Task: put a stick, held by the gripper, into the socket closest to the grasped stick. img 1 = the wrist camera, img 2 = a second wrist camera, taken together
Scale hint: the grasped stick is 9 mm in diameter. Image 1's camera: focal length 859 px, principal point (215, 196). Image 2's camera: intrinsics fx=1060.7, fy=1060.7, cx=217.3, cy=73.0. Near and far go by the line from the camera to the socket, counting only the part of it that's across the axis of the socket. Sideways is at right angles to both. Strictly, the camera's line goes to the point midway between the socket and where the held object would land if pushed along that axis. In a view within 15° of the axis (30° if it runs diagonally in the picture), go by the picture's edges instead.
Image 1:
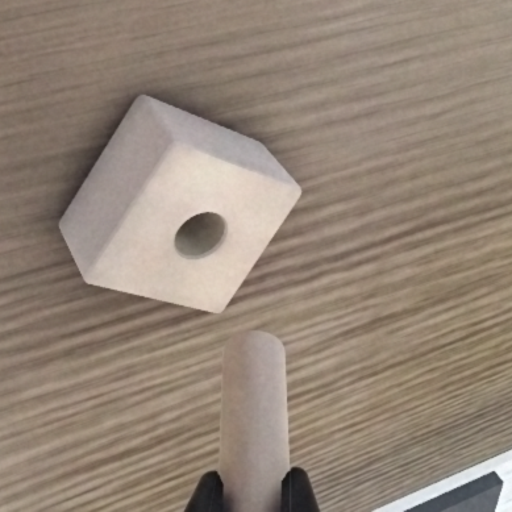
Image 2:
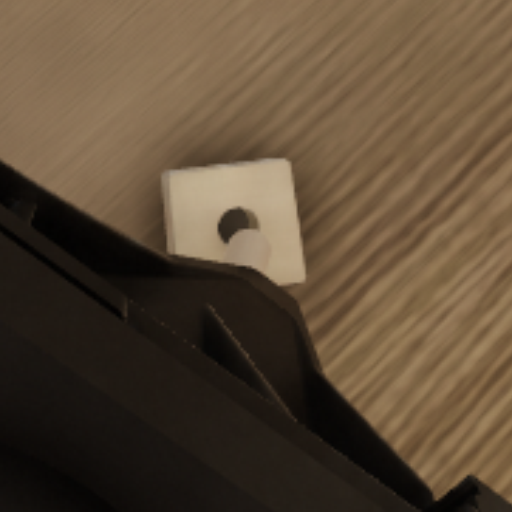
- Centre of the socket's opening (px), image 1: (201, 237)
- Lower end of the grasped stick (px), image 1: (253, 349)
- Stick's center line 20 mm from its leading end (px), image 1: (254, 470)
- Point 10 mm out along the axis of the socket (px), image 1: (226, 273)
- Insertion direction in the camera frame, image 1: [-0.41, -0.55, 0.73]
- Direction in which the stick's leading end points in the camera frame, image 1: [0.03, -0.63, 0.78]
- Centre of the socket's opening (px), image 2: (238, 227)
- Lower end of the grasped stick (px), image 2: (249, 248)
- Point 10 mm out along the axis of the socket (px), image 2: (246, 231)
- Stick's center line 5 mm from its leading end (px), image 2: (246, 258)
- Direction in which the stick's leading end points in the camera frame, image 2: [0.16, -0.25, 0.95]
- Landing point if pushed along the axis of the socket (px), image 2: (229, 237)
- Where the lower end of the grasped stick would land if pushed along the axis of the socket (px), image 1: (184, 242)
